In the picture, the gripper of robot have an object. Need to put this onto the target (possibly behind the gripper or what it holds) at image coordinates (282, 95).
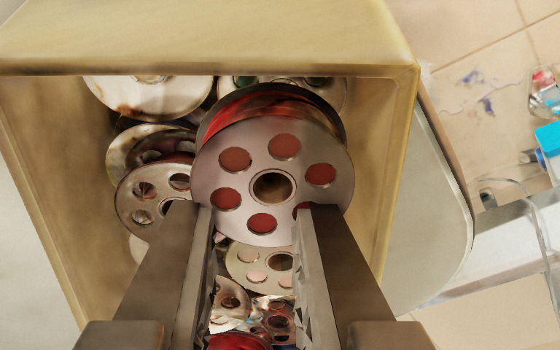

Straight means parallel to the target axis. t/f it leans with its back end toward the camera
true
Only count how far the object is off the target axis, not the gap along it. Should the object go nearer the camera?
No
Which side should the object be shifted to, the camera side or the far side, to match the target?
The far side, 0.7 mm.
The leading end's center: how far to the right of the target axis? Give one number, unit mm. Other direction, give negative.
-2.0
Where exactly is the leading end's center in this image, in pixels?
(271, 149)
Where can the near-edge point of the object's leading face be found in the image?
(270, 80)
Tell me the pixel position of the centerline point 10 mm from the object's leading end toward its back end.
(272, 184)
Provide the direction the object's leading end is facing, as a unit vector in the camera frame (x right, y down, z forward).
[-0.03, -0.60, 0.80]
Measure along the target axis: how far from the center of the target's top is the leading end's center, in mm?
17.6 mm
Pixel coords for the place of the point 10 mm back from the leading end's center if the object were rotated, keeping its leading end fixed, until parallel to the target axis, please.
(271, 188)
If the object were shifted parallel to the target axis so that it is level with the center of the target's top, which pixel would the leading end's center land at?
(272, 92)
